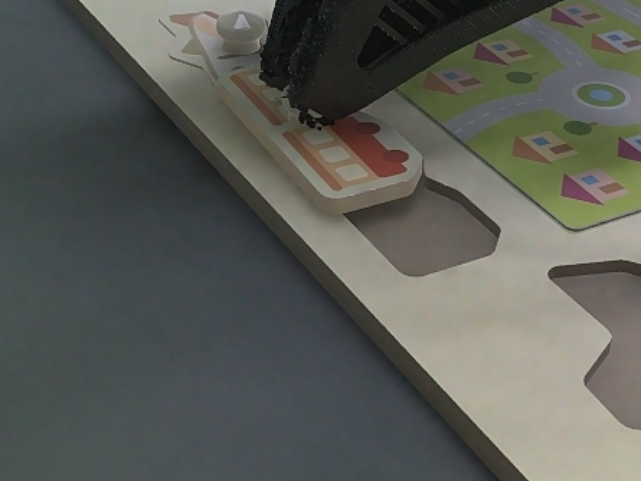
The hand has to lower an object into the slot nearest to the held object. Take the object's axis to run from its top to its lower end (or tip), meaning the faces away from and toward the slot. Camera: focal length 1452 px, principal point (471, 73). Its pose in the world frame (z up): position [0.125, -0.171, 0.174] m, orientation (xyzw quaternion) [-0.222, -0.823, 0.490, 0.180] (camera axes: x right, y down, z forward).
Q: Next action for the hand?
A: Shift the object 16.0 mm right and 19.2 mm closer to the camera. Then guide it straight in.
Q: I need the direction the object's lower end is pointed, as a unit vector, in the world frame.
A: [-0.01, 0.00, -1.00]
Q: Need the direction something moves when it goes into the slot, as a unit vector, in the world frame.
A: [0.00, 0.00, -1.00]
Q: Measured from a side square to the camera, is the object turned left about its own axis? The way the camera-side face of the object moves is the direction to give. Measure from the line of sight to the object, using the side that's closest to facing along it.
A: No
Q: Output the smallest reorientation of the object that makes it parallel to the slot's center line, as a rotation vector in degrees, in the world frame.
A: [0, -1, 0]
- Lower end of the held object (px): (319, 134)
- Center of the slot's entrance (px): (388, 188)
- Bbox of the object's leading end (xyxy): [219, 72, 419, 212]
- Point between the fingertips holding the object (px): (293, 101)
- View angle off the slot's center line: 58°
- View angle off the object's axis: 60°
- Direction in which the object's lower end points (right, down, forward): [-0.07, 0.88, 0.46]
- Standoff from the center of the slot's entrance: 1.8 mm
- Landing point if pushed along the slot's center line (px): (318, 141)
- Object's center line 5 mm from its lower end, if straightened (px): (319, 115)
